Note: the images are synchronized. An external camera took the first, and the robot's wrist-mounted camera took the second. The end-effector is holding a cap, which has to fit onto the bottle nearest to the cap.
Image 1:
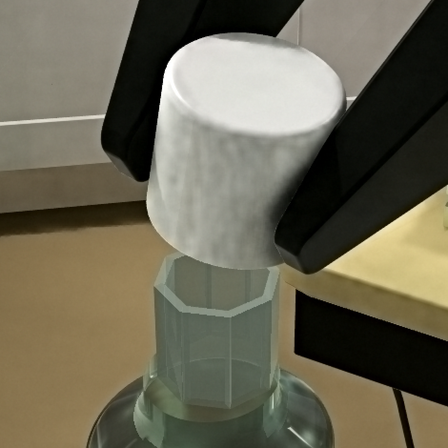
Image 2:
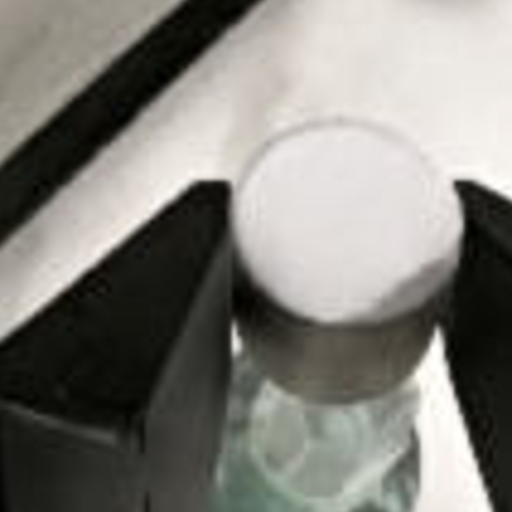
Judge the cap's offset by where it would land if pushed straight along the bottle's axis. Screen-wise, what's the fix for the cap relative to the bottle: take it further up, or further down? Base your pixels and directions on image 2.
Take it further down on the screen.

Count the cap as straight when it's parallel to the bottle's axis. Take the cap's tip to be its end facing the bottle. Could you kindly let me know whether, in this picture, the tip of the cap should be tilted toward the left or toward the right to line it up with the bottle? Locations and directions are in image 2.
The tip should be tilted toward the left.

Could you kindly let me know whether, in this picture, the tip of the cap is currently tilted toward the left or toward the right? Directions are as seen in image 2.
The tip is tilted toward the right.

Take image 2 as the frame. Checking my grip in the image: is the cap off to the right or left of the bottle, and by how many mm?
Left, 6 mm

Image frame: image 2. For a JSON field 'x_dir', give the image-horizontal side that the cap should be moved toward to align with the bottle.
right

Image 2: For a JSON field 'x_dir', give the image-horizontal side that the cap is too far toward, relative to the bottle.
left
